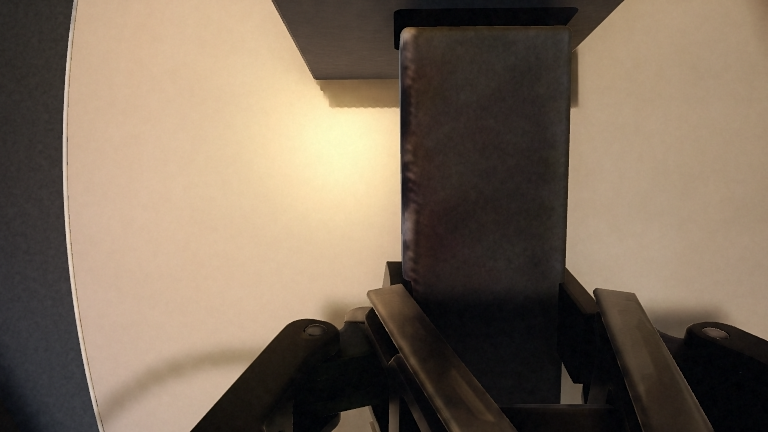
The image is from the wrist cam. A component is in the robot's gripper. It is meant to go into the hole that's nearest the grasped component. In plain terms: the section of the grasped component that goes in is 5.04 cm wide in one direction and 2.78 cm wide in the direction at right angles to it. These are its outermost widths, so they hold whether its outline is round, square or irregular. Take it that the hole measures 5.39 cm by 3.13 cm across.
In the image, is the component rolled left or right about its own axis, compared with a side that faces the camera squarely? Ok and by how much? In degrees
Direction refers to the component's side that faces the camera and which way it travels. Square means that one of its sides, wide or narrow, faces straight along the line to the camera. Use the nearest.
right, 11 deg
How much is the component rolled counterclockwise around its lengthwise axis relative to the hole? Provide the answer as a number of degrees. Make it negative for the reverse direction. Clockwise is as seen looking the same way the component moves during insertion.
0
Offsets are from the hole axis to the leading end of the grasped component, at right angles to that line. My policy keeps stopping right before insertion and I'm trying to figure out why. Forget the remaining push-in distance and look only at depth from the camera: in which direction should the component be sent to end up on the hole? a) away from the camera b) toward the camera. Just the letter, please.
a
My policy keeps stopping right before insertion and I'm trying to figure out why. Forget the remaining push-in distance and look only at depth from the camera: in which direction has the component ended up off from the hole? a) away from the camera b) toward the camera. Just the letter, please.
b
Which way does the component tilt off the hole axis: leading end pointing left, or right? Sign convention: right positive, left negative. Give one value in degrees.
1
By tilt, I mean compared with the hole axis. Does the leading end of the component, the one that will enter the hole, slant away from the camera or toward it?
toward
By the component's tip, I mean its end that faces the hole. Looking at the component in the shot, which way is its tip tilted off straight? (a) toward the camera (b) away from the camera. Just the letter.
a
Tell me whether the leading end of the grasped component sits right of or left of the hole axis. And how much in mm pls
right, 0.3 mm
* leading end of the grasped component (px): (478, 36)
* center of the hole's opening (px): (477, 30)
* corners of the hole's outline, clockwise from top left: (393, 9), (582, 6), (546, 48), (393, 50)
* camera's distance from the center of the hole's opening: 16.2 cm
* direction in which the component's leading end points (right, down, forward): [-0.01, -0.99, -0.12]
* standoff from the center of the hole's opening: 2.5 mm
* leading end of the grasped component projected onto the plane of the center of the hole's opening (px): (478, 28)
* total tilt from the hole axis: 9 deg
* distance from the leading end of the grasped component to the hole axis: 2.0 mm
